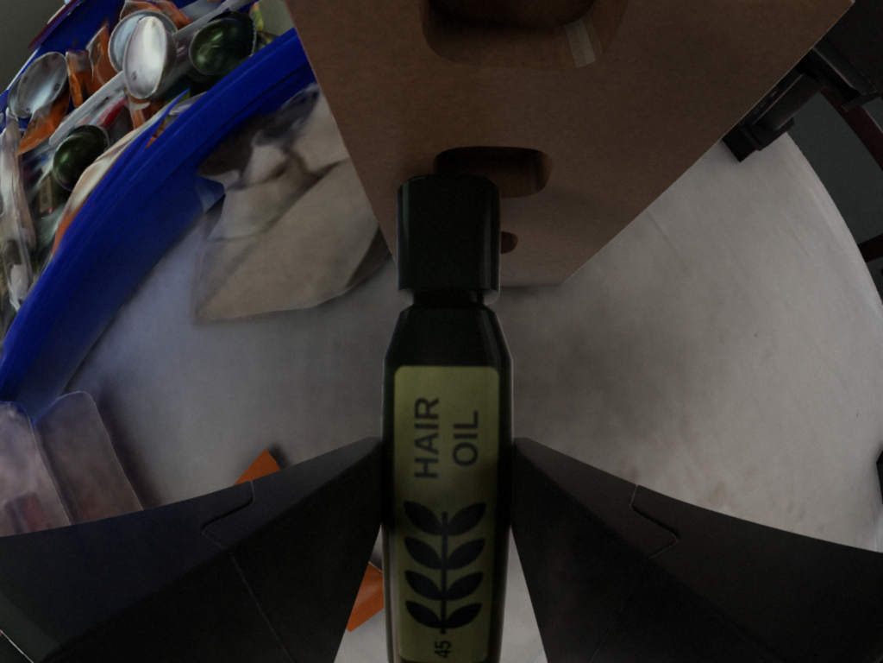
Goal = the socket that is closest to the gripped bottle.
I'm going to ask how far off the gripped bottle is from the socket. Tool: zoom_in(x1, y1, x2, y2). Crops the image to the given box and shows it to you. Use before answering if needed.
zoom_in(240, 130, 710, 600)
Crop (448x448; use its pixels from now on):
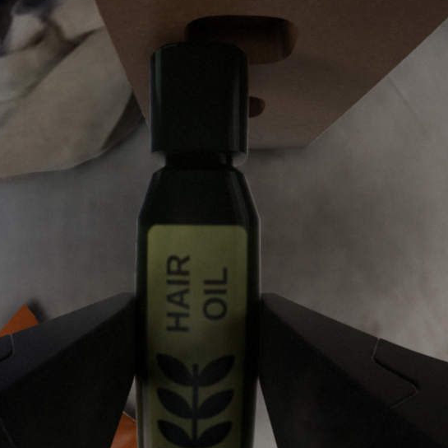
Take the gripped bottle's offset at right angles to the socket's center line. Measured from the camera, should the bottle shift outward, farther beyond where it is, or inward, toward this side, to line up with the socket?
Inward
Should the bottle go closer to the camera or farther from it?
Closer
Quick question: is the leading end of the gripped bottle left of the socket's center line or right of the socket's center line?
Left
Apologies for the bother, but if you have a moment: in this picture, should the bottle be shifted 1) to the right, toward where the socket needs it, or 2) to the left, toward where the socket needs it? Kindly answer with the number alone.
1
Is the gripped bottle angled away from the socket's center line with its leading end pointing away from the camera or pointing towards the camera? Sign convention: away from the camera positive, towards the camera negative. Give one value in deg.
0
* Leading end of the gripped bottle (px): (199, 58)
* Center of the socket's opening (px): (240, 42)
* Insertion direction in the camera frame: [0.00, -0.99, 0.13]
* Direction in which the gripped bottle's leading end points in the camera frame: [0.01, -0.99, 0.12]
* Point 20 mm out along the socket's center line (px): (243, 125)
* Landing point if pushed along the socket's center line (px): (199, 54)
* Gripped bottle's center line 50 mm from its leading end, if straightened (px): (200, 275)
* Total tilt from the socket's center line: 1 deg
